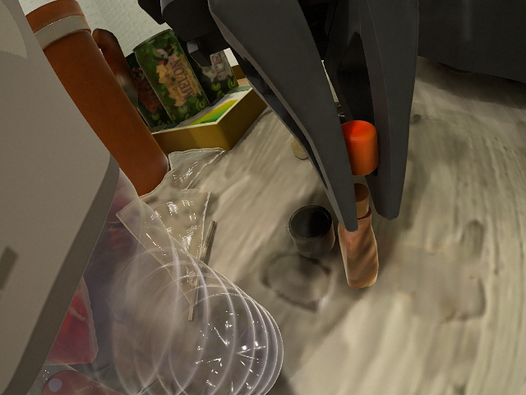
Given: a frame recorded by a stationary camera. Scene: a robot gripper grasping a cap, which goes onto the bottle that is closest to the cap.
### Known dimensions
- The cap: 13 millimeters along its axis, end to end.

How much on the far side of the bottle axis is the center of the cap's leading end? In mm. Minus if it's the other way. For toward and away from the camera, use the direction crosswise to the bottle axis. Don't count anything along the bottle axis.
1

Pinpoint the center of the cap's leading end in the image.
(359, 164)

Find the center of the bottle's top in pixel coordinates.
(356, 192)

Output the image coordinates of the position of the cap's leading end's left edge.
(339, 165)

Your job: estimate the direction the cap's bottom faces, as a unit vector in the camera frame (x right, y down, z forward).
[0.31, 0.69, 0.65]

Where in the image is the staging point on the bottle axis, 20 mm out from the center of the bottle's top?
(352, 146)

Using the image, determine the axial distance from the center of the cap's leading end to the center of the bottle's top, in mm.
12

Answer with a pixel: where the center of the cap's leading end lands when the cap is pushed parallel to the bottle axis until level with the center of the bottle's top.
(360, 190)
